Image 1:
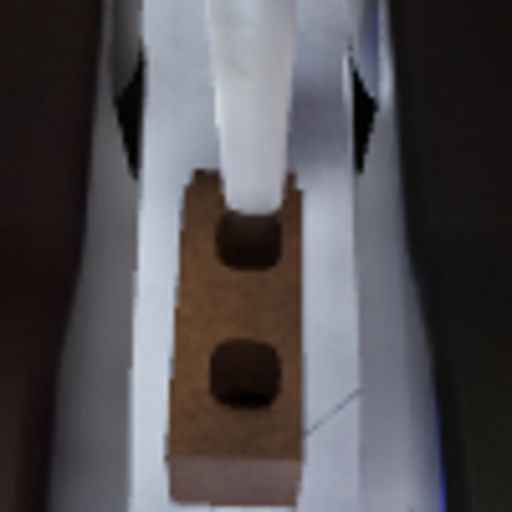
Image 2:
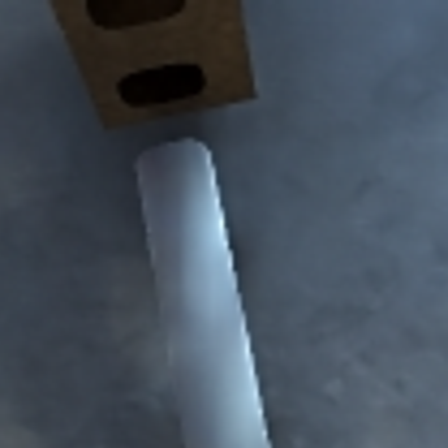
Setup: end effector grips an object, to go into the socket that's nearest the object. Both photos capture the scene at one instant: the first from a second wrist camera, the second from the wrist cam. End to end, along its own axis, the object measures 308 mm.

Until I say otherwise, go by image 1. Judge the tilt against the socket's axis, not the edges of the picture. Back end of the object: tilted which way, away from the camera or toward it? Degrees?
Toward the camera, 9°

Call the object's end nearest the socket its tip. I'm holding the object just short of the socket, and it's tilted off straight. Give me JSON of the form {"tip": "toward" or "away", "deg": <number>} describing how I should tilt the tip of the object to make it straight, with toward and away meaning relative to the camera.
{"tip": "toward", "deg": 9}

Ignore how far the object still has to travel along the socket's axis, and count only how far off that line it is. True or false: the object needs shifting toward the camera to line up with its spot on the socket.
True
